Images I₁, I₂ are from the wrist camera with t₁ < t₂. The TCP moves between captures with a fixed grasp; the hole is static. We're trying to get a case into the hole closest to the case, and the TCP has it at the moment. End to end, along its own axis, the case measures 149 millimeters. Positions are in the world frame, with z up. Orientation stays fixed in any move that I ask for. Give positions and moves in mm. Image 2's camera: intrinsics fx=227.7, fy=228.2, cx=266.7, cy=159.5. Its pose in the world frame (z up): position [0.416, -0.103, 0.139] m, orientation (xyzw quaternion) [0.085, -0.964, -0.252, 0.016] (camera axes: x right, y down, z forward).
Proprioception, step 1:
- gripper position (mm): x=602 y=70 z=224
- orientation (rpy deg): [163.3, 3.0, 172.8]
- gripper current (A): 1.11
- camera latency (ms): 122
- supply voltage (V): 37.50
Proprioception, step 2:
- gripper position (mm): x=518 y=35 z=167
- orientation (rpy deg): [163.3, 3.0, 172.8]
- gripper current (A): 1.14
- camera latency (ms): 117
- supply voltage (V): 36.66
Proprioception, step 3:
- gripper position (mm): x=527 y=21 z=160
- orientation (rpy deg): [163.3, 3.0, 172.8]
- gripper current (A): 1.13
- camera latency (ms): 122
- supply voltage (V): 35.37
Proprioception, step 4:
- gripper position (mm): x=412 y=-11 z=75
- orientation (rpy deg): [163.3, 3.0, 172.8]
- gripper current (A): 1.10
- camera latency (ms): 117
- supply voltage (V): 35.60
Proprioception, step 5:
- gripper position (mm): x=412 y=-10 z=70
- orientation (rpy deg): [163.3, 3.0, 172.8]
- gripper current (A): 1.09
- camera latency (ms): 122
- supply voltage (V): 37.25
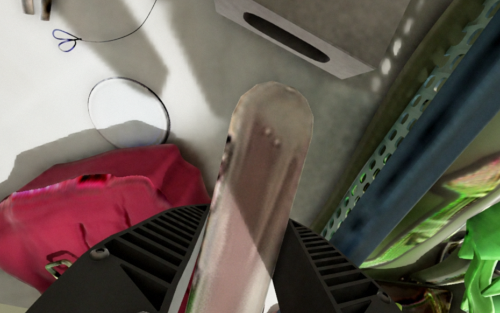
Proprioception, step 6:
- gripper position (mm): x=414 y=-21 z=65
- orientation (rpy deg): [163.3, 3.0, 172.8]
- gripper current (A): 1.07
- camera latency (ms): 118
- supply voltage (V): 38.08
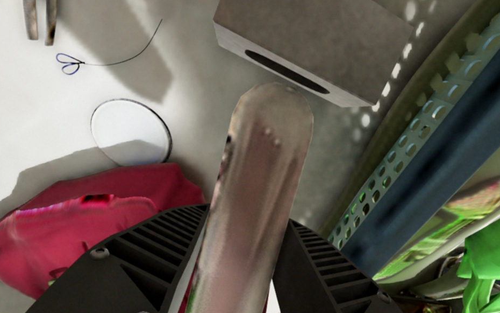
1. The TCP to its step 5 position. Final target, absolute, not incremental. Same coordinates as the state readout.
x=412 y=-10 z=70
